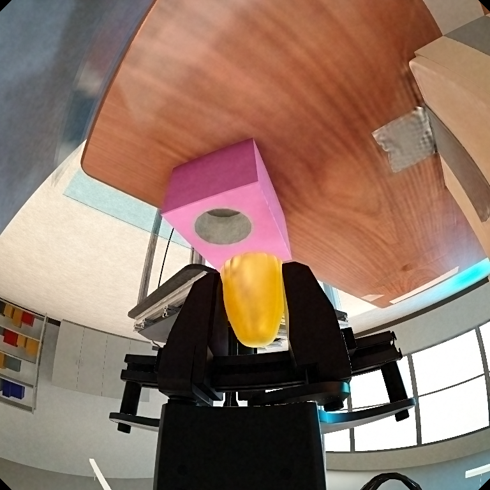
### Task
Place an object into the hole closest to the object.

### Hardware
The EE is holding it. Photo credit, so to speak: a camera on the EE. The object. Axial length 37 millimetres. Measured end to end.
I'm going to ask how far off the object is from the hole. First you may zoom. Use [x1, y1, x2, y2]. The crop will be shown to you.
[140, 130, 380, 370]
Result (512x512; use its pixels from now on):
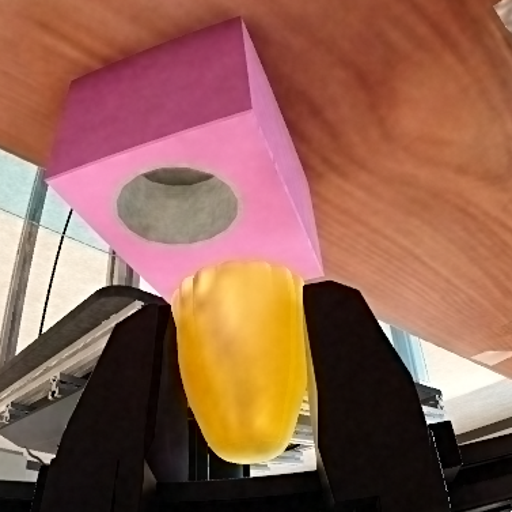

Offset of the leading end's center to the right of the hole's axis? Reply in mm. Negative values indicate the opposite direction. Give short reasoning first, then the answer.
Leading end at [238, 299], hole at [176, 209]
Gap along the axis ≈ 28.5 mm
Pushed straight in, it lands at [233, 200]
Its miss has a component of 56.7 px to the right
Scale that way ≈ 3.84 px/mm
Offset = 56.7 / 3.84 = 14.8 mm
Final answer: 14.8

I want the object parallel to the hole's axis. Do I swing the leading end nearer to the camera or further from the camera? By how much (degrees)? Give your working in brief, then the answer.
If it were straight, the object would be seen about 62° from end-on
It's seen about 57° from end-on
Its rear end leans 62 - 57 = 5° nearer to the camera, so its leading end points further from the camera
Final answer: Nearer, 5 deg

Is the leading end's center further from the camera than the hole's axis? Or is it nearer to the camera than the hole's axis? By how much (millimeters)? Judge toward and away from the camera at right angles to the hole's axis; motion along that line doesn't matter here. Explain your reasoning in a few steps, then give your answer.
Leading end at [238, 299], hole at [176, 209]
Gap along the axis ≈ 28.5 mm
Pushed straight in, it lands at [233, 200]
Its miss has a component of 7.9 px nearer to the camera
Scale that way ≈ 2.42 px/mm
Offset = 7.9 / 2.42 = 3.3 mm
Final answer: Nearer, 3.3 mm
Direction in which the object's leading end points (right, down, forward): [-0.04, -0.77, 0.63]
